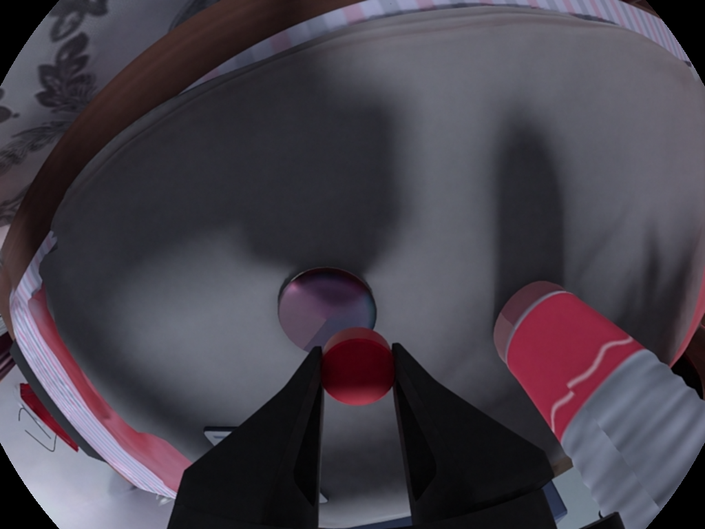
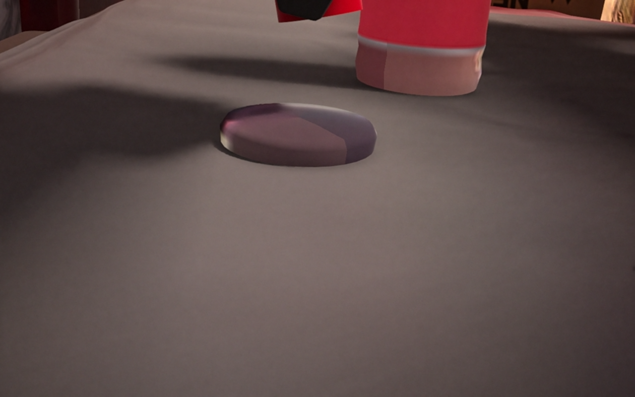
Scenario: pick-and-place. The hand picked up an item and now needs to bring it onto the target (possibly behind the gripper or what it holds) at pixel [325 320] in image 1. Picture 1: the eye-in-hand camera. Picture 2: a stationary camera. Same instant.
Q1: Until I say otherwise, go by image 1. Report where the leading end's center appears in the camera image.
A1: [357, 359]

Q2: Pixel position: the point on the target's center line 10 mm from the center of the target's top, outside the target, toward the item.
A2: [324, 330]

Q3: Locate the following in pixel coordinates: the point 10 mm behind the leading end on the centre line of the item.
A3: [357, 370]

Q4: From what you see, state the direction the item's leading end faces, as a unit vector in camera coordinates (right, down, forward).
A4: [-0.01, -0.10, 1.00]

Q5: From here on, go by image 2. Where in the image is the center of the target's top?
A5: [299, 117]

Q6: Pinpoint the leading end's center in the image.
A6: [320, 15]

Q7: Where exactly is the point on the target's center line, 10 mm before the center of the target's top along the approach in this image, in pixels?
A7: [300, 89]

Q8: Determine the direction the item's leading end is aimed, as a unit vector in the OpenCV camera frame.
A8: [0.15, 0.95, 0.28]

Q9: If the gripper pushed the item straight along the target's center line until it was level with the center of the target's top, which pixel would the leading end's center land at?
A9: [314, 108]

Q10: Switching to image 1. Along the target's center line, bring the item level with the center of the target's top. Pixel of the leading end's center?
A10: [355, 320]

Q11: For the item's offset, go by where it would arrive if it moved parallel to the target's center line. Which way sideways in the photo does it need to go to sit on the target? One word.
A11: left

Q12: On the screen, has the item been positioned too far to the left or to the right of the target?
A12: It has been positioned too far to the right.

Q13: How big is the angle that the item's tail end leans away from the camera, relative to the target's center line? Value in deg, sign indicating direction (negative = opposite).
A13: -13

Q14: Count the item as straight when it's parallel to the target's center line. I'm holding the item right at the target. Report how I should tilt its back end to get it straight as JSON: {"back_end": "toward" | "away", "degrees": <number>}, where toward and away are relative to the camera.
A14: {"back_end": "away", "degrees": 13}

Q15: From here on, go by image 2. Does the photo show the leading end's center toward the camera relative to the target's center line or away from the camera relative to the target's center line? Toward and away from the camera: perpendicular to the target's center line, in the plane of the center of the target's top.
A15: Away
